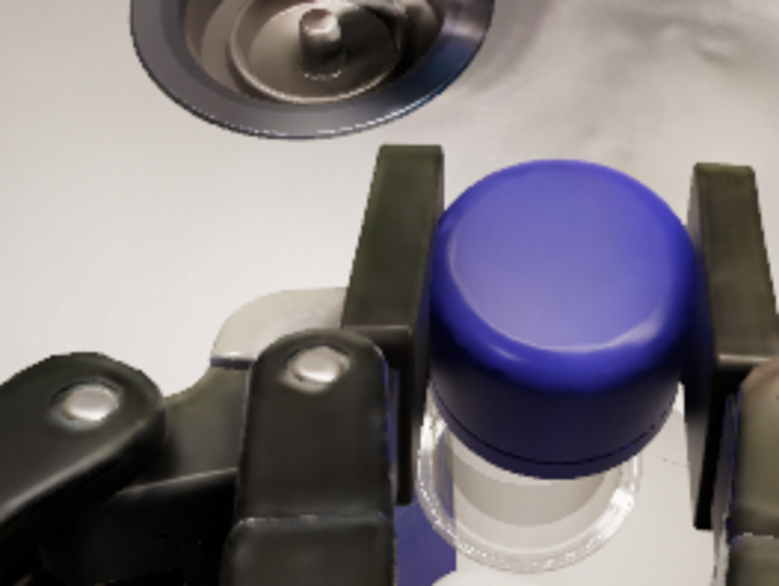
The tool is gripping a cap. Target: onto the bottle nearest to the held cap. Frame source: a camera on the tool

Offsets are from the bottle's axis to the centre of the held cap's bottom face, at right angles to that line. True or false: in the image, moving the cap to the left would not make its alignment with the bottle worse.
True
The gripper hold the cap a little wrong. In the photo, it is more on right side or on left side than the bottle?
Right side
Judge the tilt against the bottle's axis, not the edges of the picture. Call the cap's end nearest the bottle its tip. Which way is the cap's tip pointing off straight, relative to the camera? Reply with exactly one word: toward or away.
toward
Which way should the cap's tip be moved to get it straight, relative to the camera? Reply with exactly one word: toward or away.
away
